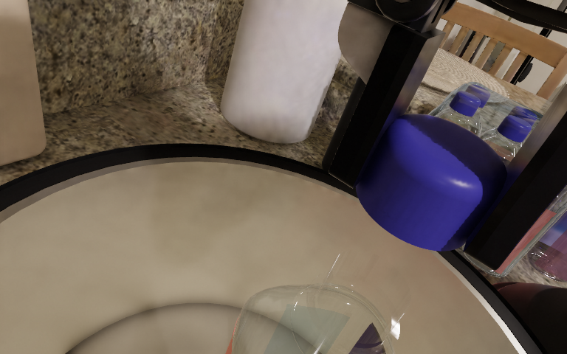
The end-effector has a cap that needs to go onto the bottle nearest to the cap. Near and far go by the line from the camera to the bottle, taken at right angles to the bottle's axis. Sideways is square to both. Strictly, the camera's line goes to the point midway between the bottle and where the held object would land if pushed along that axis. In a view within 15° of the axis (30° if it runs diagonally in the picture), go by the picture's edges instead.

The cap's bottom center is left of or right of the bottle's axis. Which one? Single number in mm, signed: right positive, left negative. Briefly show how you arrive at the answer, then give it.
Bottom at (411, 204), bottle at (371, 281)
Gap along the axis ≈ 30.3 mm
Pushed straight on, it lands at (364, 278)
Its miss has a component of 7.0 px left
Scale that way ≈ 3.47 px/mm
Offset = 7.0 / 3.47 = 2.0 mm
Answer: -2.0
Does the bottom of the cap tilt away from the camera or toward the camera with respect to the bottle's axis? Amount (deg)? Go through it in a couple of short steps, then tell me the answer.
Bottom at (411, 204)
20 mm back along its center line: (451, 143)
If it were straight, that would be at (452, 140)
The difference has a component of 2.3 px toward the camera
At about 1.46 px/mm, that's 2.3 / 1.46 = 1.6 mm
Its rear end leans asin(1.6 / 20) = 5° that way, so its bottom points away from the camera
Answer: away, 5°
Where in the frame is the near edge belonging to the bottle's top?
(355, 306)
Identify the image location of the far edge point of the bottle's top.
(385, 259)
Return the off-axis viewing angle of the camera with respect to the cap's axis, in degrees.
57°
